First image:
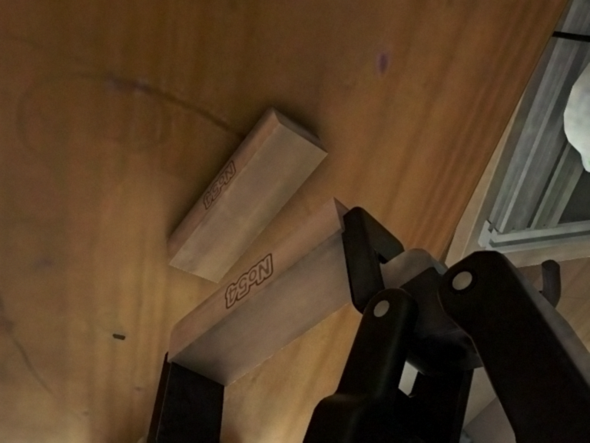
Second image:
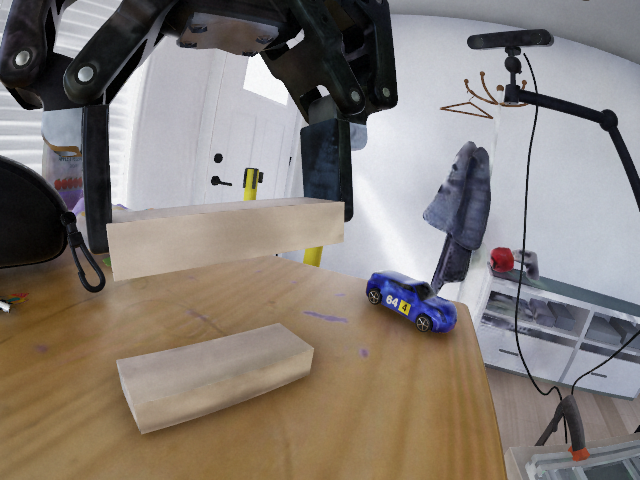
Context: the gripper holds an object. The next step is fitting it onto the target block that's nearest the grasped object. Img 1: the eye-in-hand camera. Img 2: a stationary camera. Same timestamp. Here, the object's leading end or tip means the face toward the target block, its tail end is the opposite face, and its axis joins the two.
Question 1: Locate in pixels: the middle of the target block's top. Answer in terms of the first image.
(245, 210)

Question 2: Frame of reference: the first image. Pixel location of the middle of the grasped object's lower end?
(272, 285)

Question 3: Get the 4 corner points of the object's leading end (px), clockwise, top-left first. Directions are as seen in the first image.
(171, 326), (333, 195), (384, 238), (224, 354)

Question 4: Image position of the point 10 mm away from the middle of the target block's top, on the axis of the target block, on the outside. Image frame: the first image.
(249, 226)

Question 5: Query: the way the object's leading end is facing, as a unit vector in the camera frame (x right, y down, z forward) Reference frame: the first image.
[-0.09, -0.62, 0.78]

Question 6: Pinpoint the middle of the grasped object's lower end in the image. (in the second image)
(230, 250)

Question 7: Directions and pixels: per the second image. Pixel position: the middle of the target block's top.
(220, 357)

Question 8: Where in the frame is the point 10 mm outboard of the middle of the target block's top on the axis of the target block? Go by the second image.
(220, 335)

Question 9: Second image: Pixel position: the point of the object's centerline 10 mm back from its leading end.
(228, 220)

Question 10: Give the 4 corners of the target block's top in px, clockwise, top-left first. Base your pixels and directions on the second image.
(115, 359), (279, 321), (315, 348), (132, 406)

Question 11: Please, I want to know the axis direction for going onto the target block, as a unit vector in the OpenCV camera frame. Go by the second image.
[-0.16, 0.96, 0.23]

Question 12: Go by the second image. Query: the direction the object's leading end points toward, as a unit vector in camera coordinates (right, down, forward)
[-0.01, 0.98, 0.22]

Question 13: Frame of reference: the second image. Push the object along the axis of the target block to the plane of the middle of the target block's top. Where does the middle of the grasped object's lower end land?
(225, 358)

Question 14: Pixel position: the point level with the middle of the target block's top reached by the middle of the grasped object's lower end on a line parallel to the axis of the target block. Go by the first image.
(250, 209)

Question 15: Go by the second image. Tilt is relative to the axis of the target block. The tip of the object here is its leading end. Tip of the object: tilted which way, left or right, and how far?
8° to the right

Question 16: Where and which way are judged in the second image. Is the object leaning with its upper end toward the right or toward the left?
Its upper end is leaning toward the left.

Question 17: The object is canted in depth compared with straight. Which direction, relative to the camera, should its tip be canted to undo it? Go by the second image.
Away from the camera

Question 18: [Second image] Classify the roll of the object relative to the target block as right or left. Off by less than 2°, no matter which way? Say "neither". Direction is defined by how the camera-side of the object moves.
Left
